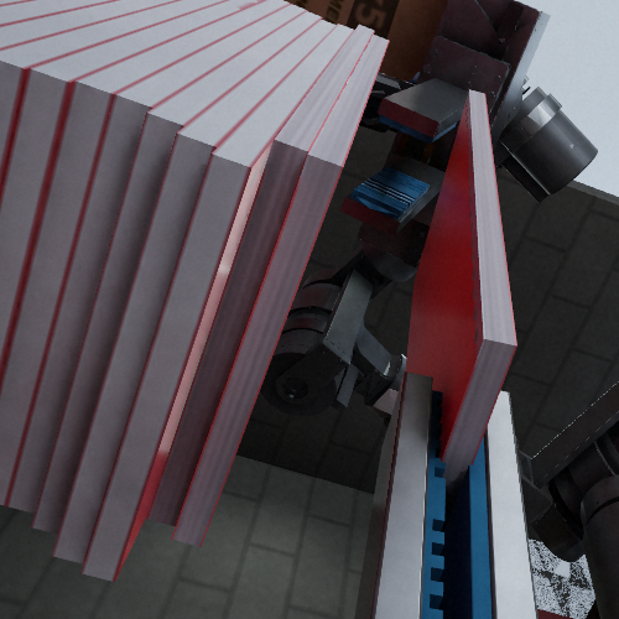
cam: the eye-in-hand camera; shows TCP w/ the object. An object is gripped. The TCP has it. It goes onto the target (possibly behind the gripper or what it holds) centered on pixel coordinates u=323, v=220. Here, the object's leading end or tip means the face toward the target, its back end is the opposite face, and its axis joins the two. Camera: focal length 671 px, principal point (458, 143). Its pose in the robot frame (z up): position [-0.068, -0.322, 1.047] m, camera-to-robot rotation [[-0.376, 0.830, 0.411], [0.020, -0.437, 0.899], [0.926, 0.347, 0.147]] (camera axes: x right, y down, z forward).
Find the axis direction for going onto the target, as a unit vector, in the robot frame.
[0.00, 0.00, -1.00]

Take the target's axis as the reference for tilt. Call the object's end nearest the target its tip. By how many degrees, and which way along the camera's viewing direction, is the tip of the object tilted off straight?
4° away from the camera

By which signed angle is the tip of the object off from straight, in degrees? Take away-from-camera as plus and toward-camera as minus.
+4°

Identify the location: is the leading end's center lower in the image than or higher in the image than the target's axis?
lower

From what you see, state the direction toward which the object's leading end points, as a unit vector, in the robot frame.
[0.13, -0.01, -0.99]

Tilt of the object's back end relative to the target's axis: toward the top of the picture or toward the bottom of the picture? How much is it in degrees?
up, 6°

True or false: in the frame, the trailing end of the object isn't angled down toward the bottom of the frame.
True

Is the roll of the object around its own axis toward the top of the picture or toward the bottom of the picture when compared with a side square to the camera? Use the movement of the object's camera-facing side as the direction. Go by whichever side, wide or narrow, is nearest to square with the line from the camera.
down

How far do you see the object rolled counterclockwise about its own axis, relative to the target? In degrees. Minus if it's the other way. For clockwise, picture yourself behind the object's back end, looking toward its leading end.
6
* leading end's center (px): (434, 298)
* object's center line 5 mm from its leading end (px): (452, 302)
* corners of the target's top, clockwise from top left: (390, 39), (344, 165), (199, 550), (314, 243)
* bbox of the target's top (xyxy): [199, 39, 390, 550]
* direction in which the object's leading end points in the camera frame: [-0.97, -0.24, -0.10]
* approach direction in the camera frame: [-0.93, -0.35, -0.15]
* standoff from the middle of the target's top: 35.6 mm
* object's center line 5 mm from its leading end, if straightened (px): (451, 304)
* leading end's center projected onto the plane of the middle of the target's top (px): (309, 256)
